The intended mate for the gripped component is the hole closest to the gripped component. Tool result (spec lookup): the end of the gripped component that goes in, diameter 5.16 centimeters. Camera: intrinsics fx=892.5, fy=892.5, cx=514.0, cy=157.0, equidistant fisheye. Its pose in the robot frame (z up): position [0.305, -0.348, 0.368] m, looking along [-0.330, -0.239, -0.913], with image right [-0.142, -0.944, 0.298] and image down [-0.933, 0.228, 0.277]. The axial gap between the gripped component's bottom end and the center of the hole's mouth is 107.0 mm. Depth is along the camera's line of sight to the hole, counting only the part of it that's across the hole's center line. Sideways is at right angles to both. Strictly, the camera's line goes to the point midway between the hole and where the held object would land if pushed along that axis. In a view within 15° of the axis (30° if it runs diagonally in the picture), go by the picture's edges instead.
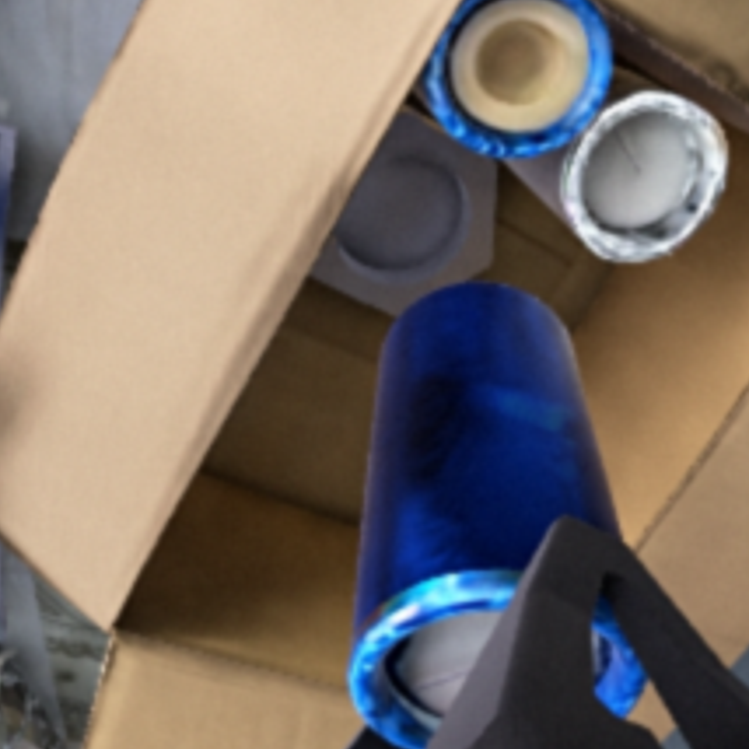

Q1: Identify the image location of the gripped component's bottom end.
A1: [477, 364]
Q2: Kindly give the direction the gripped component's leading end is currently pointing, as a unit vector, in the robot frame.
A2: [-0.01, -0.23, -0.97]
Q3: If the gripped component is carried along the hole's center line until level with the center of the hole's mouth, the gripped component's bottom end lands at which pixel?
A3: [402, 225]
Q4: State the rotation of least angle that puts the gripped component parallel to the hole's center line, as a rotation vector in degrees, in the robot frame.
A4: [13, 0, 0]
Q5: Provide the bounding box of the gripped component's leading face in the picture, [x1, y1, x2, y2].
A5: [381, 279, 571, 440]
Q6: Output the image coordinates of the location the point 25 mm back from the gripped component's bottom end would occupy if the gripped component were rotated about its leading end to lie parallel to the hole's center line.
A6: [504, 413]
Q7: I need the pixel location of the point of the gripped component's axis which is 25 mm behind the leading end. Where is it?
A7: [480, 417]
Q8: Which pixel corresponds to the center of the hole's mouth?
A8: [402, 219]
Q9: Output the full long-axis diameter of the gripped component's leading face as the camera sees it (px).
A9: 190
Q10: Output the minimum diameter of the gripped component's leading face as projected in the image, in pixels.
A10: 160
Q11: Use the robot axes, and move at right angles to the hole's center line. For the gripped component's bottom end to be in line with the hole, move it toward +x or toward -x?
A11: +x
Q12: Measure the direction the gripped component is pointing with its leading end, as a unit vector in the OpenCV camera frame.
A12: [-0.07, -0.32, 0.95]
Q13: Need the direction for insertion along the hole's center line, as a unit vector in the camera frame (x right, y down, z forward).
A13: [-0.30, -0.28, 0.91]
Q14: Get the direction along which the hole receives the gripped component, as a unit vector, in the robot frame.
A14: [0.00, 0.00, -1.00]
